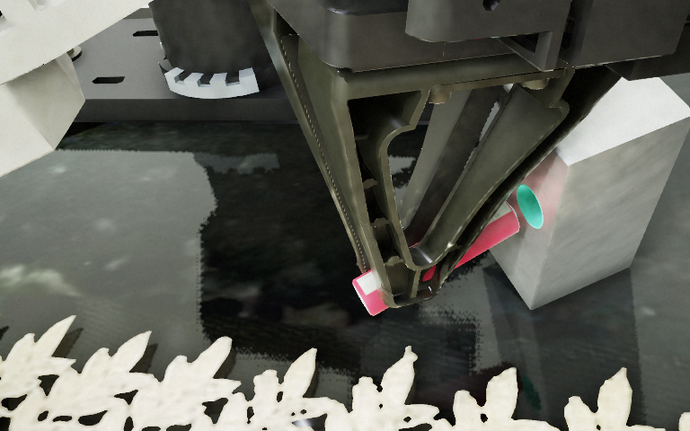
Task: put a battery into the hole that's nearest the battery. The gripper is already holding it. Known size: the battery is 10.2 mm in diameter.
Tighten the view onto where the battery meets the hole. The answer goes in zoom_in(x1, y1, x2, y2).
zoom_in(470, 170, 570, 270)
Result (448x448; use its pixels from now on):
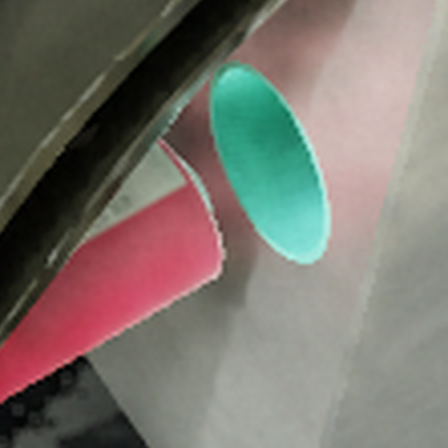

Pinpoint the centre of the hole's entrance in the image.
(267, 162)

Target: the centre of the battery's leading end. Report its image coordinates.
(192, 185)

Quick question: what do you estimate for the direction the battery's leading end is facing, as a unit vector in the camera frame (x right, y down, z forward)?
[0.87, -0.49, 0.09]

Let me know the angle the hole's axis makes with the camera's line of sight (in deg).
66 degrees

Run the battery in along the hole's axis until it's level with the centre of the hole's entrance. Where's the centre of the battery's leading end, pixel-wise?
(220, 173)

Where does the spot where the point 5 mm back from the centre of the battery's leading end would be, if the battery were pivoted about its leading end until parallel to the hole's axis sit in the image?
(114, 216)

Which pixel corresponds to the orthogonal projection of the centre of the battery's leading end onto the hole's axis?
(238, 174)

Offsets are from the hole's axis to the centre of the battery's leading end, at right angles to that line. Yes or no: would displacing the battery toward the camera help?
Yes

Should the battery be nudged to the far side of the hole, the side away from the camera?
No

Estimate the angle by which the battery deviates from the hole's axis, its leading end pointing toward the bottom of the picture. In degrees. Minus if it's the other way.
-8

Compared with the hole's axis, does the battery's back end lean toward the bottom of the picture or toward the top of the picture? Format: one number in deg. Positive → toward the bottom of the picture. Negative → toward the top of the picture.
8

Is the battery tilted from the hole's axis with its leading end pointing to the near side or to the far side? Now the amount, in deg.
near side, 7 degrees

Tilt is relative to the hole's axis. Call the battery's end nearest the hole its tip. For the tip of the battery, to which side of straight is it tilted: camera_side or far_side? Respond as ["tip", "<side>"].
["tip", "camera_side"]

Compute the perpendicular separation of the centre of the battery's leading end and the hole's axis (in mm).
6.5 mm

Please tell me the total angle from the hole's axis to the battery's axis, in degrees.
10 degrees
